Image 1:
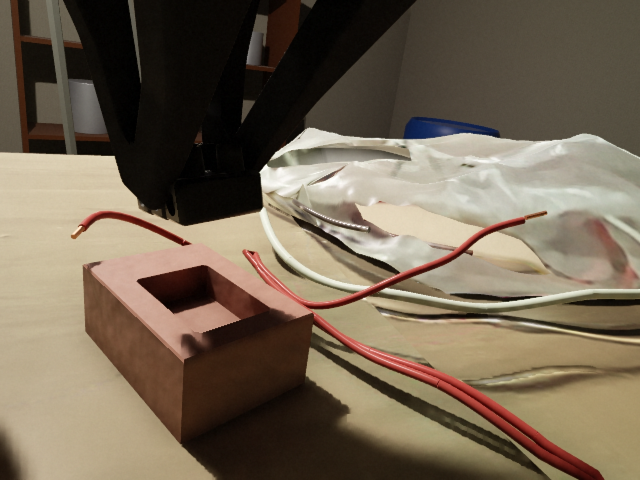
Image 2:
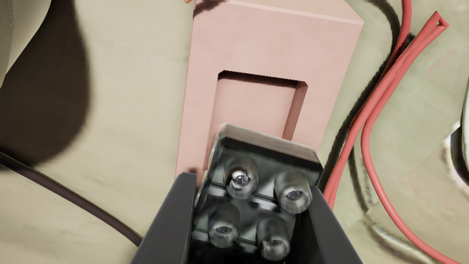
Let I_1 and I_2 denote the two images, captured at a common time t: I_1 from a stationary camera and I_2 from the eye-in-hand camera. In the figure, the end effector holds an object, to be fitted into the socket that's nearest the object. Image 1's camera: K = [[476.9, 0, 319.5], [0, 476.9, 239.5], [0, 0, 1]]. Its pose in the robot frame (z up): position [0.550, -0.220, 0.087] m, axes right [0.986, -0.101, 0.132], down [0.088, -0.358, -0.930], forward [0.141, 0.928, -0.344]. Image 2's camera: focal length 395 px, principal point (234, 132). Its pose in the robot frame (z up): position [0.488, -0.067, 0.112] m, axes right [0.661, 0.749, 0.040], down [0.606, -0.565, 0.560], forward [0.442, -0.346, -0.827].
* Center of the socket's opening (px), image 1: (202, 294)
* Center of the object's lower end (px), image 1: (198, 211)
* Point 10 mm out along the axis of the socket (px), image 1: (203, 261)
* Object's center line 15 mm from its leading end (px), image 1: (190, 151)
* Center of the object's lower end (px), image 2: (246, 196)
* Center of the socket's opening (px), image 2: (251, 130)
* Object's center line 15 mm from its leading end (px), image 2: (249, 237)
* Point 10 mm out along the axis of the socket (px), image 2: (255, 153)
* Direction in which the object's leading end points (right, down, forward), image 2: [-0.01, -0.36, 0.93]
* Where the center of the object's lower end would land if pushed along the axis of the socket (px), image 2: (240, 133)
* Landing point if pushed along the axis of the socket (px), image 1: (194, 298)
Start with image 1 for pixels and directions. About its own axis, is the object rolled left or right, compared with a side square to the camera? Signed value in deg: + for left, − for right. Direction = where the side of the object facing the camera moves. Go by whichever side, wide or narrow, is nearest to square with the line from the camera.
-22
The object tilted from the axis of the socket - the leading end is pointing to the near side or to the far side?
Near side
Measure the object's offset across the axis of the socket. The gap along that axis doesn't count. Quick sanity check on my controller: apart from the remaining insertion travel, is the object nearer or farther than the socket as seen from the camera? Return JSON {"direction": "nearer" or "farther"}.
{"direction": "nearer"}
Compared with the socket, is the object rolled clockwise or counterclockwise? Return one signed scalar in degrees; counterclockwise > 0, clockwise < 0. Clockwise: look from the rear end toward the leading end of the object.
-8
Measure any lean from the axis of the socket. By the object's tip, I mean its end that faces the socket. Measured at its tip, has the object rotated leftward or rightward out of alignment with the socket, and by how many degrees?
Rightward, 10°
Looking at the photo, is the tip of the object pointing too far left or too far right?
It's pointing too far right.
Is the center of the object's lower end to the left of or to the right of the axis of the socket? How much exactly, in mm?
Left, 2 mm
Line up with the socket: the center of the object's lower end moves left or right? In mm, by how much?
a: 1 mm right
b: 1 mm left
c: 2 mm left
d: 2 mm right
d
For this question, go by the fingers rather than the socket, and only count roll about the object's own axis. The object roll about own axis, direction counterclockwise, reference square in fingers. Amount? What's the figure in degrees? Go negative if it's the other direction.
-10
